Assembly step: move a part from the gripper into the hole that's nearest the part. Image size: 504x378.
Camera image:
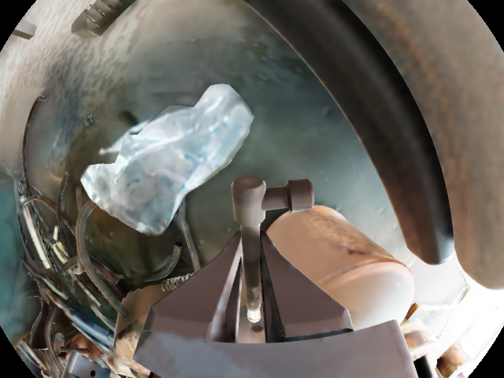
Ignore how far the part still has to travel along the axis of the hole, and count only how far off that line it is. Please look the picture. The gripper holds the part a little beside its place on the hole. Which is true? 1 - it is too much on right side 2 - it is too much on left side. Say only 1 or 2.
2

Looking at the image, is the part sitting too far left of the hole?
Yes
